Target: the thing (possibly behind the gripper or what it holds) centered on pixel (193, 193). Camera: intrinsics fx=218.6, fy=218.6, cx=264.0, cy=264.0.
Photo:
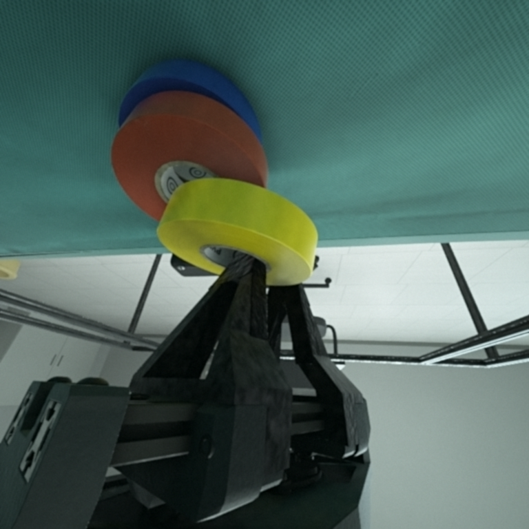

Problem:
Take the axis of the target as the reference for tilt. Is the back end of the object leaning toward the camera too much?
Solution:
No

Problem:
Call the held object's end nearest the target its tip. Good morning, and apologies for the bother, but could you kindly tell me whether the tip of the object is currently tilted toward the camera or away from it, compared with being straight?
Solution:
Toward

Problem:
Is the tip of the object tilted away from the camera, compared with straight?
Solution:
No

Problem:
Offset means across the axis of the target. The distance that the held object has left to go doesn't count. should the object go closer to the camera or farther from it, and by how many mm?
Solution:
closer to the camera, 3.1 mm

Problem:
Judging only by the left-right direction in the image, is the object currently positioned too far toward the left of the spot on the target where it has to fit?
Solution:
No

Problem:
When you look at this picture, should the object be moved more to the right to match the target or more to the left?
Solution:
left

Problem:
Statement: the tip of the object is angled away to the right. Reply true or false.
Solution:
true
